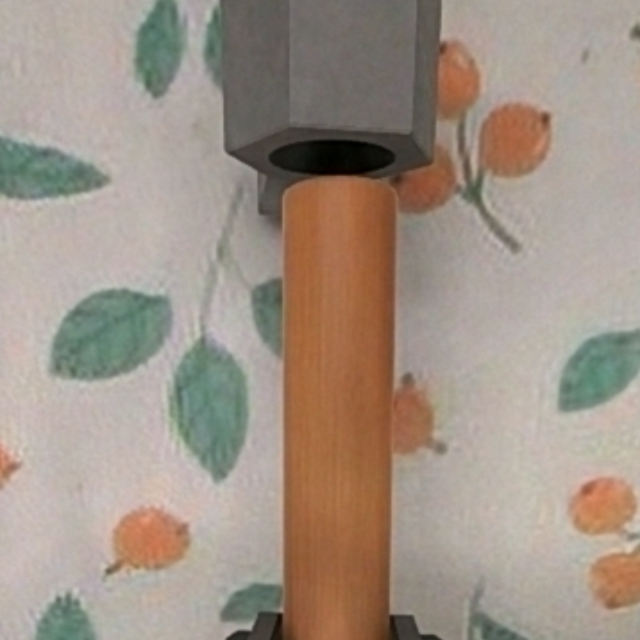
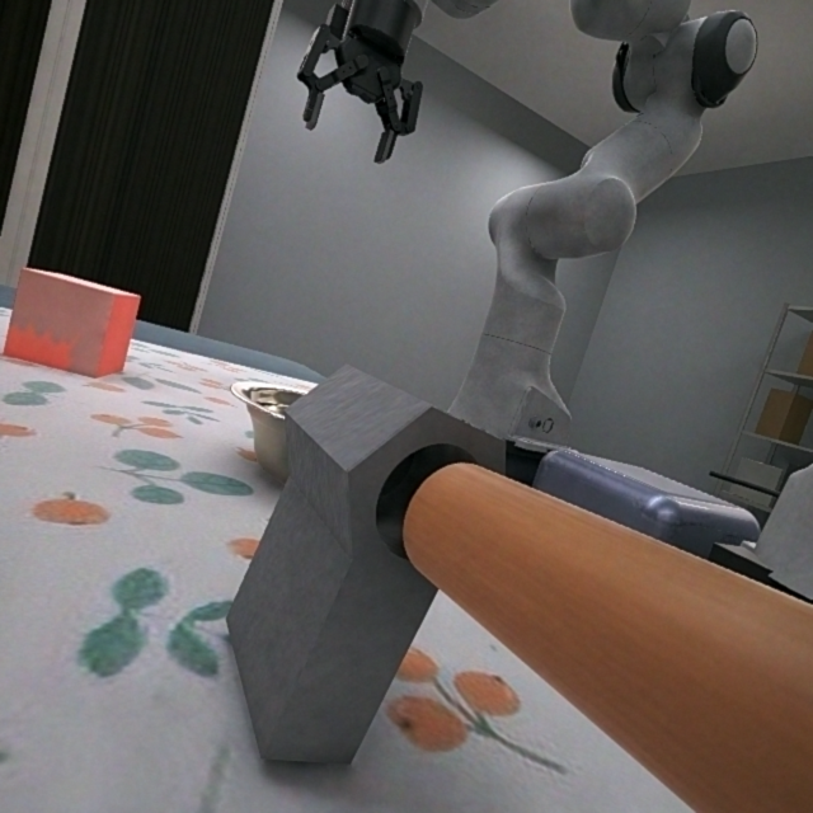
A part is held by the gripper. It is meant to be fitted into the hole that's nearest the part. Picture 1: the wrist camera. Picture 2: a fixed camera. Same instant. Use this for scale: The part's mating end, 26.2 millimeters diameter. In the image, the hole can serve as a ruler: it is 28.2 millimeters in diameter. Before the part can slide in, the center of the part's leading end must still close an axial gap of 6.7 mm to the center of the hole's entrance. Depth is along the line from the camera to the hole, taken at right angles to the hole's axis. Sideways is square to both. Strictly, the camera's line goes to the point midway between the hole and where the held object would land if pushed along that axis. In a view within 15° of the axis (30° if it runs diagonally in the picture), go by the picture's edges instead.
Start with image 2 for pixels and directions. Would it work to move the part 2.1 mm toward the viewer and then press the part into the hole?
No. Swing the part's tail end 4.2 degrees toward the bottom of the picture, pivoting on its leading end. Then make that move, and push it straight in.
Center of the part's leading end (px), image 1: (339, 194)
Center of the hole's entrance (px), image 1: (331, 159)
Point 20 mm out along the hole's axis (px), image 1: (330, 257)
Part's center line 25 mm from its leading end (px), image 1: (338, 311)
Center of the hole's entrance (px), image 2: (432, 503)
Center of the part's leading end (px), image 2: (453, 520)
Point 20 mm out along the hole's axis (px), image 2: (481, 542)
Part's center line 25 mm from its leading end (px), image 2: (528, 567)
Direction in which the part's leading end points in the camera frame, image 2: [-0.46, -0.15, 0.88]
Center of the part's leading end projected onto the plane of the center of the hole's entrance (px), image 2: (438, 508)
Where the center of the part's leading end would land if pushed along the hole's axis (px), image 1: (340, 160)

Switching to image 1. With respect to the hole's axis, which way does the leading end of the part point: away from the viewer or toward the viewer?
Away

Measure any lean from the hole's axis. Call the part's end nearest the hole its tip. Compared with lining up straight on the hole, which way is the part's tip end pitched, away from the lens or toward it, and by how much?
Away from the lens, 4.6°
